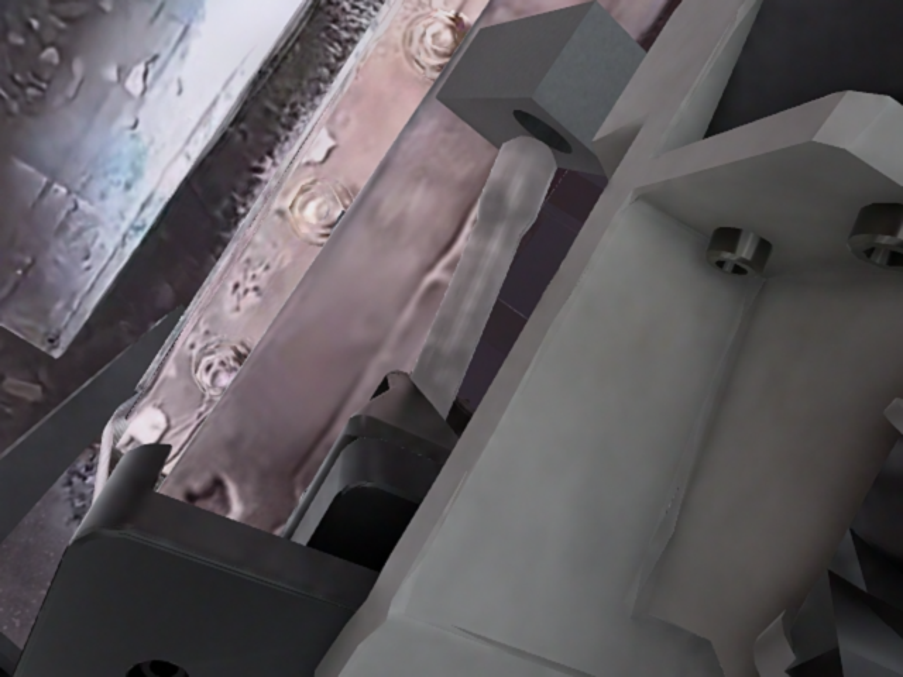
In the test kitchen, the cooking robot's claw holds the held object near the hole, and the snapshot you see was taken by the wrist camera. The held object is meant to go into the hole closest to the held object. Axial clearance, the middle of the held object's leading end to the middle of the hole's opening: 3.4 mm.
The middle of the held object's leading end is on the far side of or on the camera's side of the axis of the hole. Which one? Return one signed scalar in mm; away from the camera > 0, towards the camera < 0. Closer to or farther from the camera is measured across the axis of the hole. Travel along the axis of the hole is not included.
4.1
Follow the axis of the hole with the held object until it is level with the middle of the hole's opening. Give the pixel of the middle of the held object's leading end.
[540, 135]
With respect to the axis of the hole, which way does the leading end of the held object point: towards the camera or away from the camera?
Away
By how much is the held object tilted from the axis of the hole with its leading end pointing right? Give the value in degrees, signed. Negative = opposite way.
-11
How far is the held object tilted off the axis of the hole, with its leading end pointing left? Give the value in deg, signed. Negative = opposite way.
11
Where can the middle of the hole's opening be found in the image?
[542, 132]
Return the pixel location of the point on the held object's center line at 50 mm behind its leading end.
[457, 328]
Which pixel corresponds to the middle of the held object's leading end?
[533, 147]
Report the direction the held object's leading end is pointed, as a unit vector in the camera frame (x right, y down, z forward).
[0.38, -0.91, 0.15]
